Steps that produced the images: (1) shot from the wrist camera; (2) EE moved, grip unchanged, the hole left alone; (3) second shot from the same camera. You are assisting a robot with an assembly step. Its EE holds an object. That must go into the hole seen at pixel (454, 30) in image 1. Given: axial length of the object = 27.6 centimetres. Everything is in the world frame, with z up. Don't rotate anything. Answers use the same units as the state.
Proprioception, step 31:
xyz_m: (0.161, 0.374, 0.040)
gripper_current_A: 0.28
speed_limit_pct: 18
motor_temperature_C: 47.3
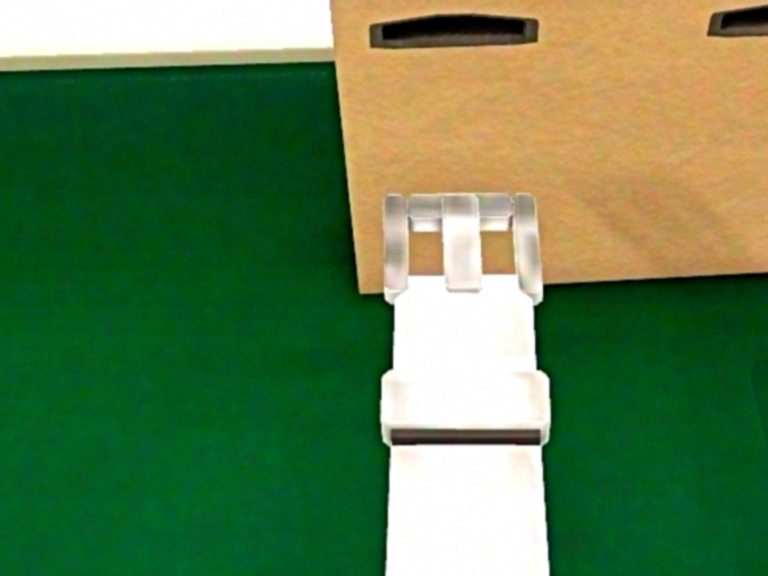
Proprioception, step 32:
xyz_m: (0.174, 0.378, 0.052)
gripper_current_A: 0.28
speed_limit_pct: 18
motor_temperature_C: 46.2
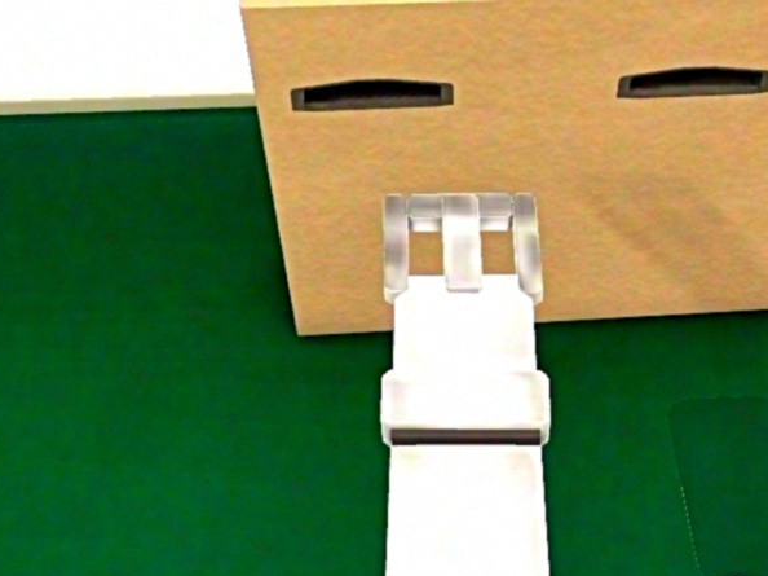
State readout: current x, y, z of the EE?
(0.174, 0.378, 0.052)
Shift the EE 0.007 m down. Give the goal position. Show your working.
Now at (0.174, 0.378, 0.052)
Move by (0.000, 0.000, -0.007)
x: 0.174 + 0.000 = 0.174
y: 0.378 + 0.000 = 0.378
z: 0.052 - 0.007 = 0.045
Answer: (0.174, 0.378, 0.045)
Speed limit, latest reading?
18%
